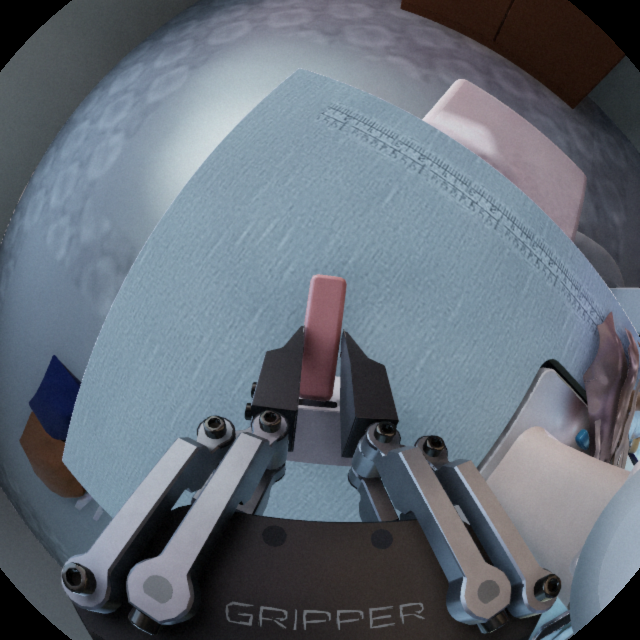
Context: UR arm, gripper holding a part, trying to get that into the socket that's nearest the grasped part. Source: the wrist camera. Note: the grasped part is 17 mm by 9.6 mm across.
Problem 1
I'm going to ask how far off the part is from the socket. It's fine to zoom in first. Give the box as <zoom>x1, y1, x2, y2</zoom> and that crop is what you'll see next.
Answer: <zoom>230, 200, 450, 420</zoom>
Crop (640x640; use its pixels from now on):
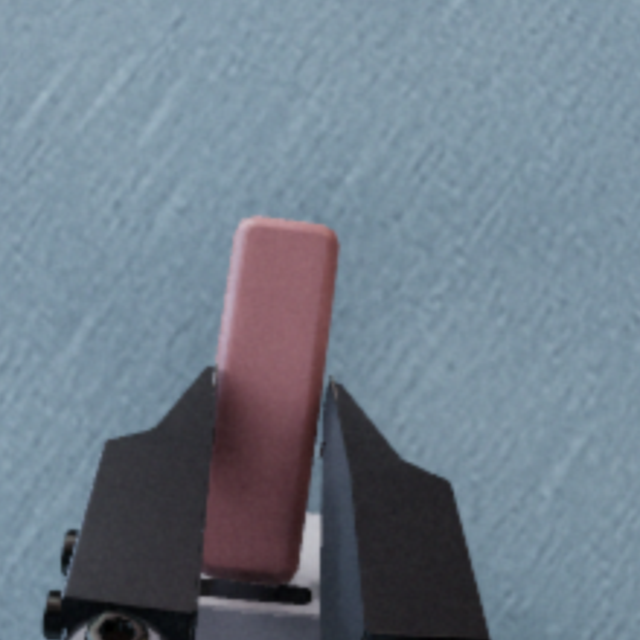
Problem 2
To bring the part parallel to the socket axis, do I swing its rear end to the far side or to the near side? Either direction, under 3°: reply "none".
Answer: near side
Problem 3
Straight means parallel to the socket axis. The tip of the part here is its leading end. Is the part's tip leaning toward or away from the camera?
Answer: It's leaning toward the camera.
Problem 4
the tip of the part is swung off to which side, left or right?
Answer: left
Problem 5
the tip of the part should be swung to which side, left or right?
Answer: right
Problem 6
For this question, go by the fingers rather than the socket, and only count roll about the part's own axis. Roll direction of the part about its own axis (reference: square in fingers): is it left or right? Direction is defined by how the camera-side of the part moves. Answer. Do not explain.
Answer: left
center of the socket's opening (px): (252, 591)
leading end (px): (241, 579)
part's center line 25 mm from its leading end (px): (263, 422)
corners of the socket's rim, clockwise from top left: (198, 577), (312, 587), (311, 606), (187, 594)
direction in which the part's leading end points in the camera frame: [-0.13, 0.98, -0.14]
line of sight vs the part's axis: 82°
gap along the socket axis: 1.6 mm
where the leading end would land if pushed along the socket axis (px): (241, 589)
